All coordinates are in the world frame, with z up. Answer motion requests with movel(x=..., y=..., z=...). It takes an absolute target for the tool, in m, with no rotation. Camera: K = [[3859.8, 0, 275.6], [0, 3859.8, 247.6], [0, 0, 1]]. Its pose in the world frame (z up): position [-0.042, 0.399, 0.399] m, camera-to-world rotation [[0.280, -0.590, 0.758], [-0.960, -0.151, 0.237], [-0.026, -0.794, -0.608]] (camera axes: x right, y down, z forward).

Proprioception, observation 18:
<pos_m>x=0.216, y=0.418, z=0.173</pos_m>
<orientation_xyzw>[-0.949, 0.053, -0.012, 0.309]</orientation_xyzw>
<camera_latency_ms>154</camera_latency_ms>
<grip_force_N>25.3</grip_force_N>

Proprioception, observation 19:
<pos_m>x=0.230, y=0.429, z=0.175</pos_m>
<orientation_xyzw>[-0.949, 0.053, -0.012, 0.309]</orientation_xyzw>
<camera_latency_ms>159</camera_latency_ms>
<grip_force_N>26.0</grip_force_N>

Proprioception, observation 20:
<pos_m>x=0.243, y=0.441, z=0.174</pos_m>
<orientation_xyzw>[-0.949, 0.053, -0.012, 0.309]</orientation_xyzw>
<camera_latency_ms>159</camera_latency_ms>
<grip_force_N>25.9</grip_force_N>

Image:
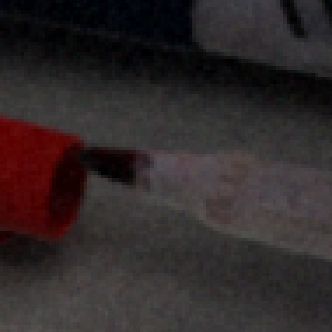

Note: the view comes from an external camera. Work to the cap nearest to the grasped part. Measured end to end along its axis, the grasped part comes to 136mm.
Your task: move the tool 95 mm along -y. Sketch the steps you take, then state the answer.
Now at x=0.243, y=0.441, z=0.174
Move by x=0.000, y=-0.095, z=0.000
x: 0.243 + 0.000 = 0.243
y: 0.441 - 0.095 = 0.346
z: 0.174 + 0.000 = 0.174
Final answer: movel(x=0.243, y=0.346, z=0.174)
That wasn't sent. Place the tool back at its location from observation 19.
movel(x=0.230, y=0.429, z=0.175)
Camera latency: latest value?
159 ms
